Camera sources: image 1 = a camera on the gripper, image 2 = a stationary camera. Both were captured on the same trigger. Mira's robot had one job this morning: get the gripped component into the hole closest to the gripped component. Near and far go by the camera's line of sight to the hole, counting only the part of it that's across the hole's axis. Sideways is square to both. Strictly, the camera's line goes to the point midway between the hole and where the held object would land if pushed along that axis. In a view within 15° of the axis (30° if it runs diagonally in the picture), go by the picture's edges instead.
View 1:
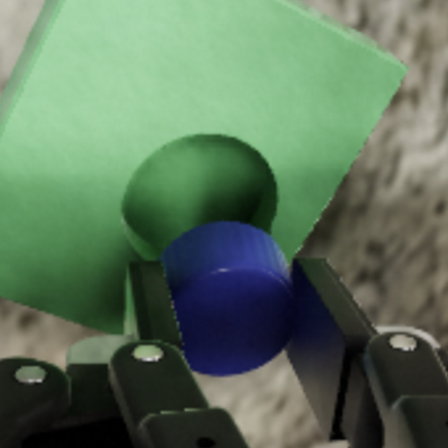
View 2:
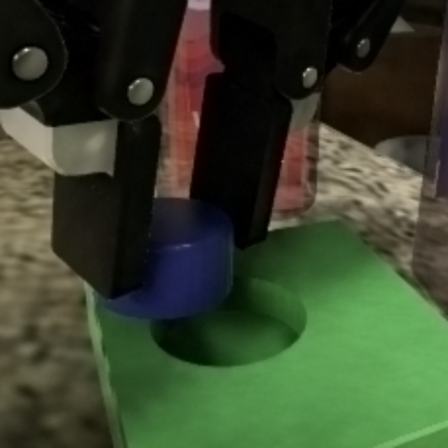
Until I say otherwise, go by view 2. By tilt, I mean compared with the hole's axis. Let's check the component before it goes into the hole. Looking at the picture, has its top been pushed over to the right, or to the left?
Right
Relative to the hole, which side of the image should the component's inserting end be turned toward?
Right
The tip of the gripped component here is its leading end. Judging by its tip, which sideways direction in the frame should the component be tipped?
Right
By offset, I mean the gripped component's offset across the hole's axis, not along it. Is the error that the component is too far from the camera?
Yes
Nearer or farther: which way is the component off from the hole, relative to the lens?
Farther
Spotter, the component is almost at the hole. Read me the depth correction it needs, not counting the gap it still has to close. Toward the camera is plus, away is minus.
+10 mm
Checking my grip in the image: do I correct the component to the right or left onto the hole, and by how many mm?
Right, 14 mm
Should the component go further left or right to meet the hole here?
right
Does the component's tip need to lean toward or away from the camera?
It needs to lean away from the camera.
